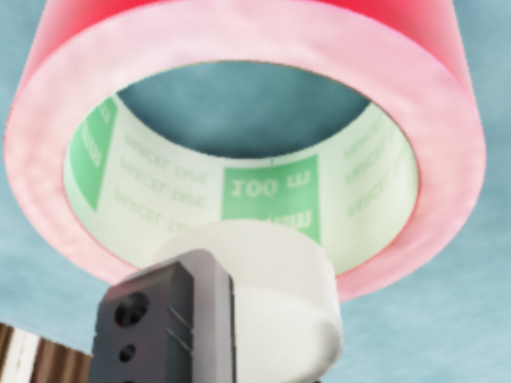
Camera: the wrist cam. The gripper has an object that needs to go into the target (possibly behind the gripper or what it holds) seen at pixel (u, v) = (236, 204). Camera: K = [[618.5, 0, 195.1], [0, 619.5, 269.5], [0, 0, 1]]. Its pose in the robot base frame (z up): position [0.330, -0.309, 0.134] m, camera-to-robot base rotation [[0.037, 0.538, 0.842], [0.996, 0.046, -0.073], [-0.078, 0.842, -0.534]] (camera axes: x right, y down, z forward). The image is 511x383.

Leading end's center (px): [239, 281]
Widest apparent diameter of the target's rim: 357 px
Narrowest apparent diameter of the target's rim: 230 px
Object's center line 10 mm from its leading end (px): [239, 319]
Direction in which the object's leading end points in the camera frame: [0.03, -0.78, 0.63]
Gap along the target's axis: 13.9 mm
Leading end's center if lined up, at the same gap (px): [233, 257]
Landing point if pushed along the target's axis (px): [241, 230]

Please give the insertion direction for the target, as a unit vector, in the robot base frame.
[0.00, 0.00, -1.00]

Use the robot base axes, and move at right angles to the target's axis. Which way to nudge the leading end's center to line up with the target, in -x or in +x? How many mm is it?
9.2 mm -x

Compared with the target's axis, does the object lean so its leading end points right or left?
Left

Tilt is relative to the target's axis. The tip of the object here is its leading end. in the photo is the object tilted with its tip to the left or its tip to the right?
left

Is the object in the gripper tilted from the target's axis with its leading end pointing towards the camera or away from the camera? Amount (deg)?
7 degrees away

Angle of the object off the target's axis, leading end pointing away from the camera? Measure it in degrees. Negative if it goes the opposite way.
7

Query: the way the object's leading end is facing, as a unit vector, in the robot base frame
[0.12, -0.05, -0.99]

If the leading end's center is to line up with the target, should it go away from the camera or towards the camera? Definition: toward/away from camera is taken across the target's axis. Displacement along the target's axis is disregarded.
Towards

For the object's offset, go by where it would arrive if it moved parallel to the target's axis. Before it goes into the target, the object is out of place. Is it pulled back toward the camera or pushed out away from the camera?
Pushed out
